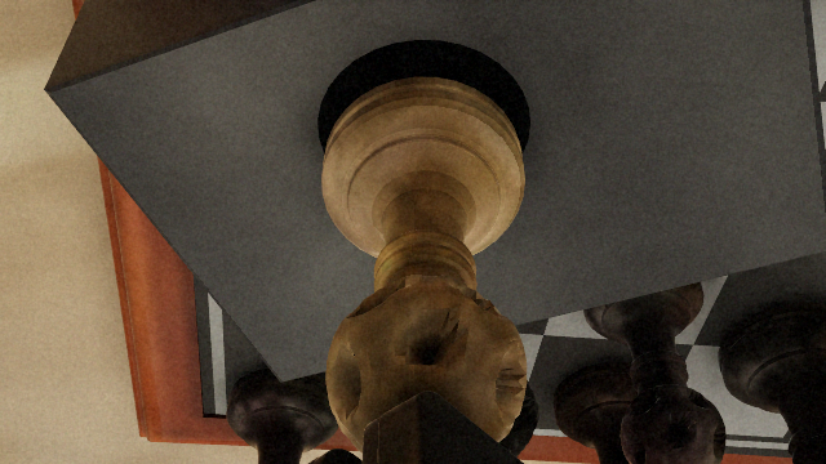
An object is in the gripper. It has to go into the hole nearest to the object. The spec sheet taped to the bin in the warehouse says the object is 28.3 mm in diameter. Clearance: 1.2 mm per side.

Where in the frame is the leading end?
(422, 161)

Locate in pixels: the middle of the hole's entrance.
(424, 130)

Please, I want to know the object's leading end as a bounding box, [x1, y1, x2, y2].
[324, 73, 520, 240]

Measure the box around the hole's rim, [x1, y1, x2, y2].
[317, 40, 529, 206]

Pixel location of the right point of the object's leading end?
(521, 159)

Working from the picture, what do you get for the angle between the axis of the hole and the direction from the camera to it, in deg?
38.7°

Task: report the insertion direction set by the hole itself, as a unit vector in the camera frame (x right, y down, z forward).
[0.00, -0.70, 0.71]

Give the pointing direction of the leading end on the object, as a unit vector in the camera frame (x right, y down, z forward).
[-0.01, -0.59, 0.80]

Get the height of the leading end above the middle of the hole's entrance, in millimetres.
4 mm

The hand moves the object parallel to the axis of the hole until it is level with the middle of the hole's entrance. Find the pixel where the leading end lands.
(422, 144)

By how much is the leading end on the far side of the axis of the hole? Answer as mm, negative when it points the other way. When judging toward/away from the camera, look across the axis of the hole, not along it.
3

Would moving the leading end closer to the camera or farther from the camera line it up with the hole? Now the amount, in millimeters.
Closer, 3 mm

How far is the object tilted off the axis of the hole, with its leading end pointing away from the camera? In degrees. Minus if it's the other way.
8.4

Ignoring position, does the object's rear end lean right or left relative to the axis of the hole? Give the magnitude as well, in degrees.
Right, 0.8°

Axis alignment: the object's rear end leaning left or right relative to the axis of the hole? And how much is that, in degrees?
Right, 0.8°
